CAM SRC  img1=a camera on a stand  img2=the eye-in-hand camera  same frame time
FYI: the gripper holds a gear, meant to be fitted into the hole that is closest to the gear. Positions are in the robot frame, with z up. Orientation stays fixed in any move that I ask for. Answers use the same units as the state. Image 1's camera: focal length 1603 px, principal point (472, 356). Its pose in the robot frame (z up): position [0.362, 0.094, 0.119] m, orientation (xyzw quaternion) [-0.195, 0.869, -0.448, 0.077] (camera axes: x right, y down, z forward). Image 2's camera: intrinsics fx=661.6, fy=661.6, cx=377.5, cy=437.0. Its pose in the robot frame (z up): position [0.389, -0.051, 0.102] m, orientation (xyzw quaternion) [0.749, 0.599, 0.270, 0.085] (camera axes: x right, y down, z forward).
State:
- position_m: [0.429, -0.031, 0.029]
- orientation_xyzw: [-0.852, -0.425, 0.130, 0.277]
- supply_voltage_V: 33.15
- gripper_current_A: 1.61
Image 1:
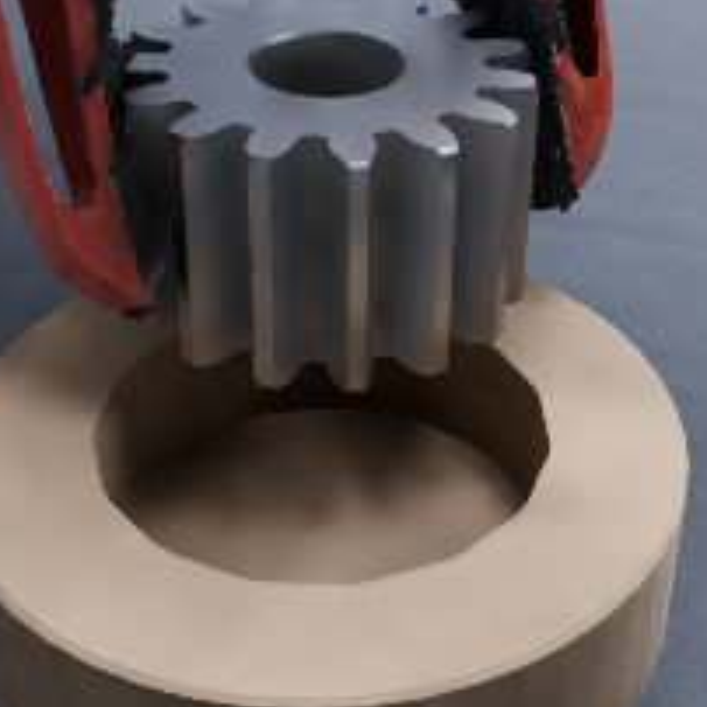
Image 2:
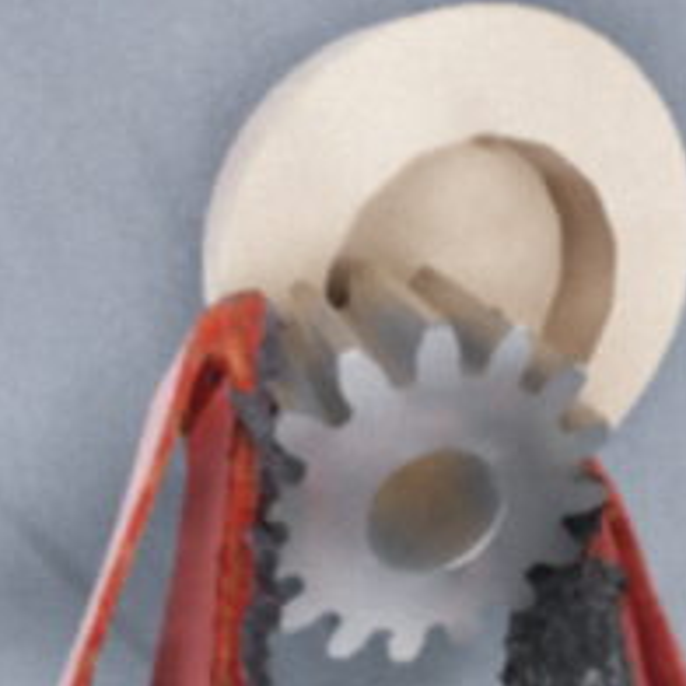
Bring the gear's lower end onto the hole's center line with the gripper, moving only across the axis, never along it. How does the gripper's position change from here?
[-0.010, 0.019, 0.000]
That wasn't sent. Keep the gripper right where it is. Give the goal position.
[0.429, -0.031, 0.029]
